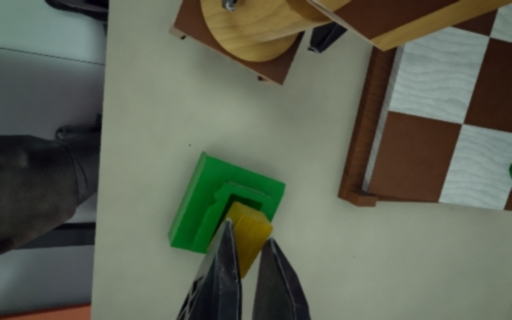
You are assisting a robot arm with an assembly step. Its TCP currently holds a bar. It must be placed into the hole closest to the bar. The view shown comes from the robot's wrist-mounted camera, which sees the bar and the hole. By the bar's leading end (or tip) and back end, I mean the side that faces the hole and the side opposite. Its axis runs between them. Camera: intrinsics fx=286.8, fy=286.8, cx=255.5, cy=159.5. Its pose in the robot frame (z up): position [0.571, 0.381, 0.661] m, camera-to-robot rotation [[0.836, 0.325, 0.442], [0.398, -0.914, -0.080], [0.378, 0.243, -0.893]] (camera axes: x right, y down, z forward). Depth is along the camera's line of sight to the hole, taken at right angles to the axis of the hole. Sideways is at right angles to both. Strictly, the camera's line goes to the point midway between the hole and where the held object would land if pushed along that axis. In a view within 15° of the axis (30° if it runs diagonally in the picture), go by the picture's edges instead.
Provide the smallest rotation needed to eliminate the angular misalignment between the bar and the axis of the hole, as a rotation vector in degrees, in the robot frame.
[-4, 4, 0]

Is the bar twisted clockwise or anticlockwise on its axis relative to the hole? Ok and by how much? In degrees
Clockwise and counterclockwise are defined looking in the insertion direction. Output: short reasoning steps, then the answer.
Across its leading end, its midline runs from [221, 255] to [249, 206]
Matched to the hole, that would run from [223, 255] to [247, 205]
So it's rolled about 5° clockwise
Answer: clockwise, 5 degrees

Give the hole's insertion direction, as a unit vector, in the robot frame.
[0.00, 0.00, -1.00]

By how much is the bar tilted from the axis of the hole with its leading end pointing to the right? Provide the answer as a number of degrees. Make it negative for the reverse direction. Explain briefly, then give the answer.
Leading end at [235, 231]
10 mm back along its center line: [240, 243]
If it were straight, that would be at [242, 242]
The difference has a component of 2.4 px to the left
At about 2.46 px/mm, that's 2.4 / 2.46 = 1.0 mm
Its back end leans asin(1.0 / 10) = 6° that way, so its leading end points to the right
Answer: 6

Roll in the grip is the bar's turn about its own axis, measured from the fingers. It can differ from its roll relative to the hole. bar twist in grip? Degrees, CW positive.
+8°

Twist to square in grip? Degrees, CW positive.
-8°

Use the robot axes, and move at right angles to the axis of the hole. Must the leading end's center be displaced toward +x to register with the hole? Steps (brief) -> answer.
Move to the right ≈ 1.8 mm, along [0.58, 0.82, 0.00]
Move away from the viewer ≈ 0.0 mm, along [0.82, -0.58, 0.00]
x: 1.8 × 0.58 + 0.0 × 0.82 = 1.0 mm
Answer: yes

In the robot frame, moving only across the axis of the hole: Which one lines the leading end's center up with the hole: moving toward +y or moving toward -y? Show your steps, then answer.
Move to the right ≈ 1.8 mm, along [0.58, 0.82, 0.00]
Move away from the viewer ≈ 0.0 mm, along [0.82, -0.58, 0.00]
y: 1.8 × 0.82 + 0.0 × -0.58 = 1.5 mm
Answer: +y
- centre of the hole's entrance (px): [235, 225]
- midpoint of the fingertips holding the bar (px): [244, 231]
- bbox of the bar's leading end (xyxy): [205, 199, 264, 260]
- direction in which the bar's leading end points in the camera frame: [-0.29, -0.28, 0.91]
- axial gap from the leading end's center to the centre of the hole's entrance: 3.8 mm
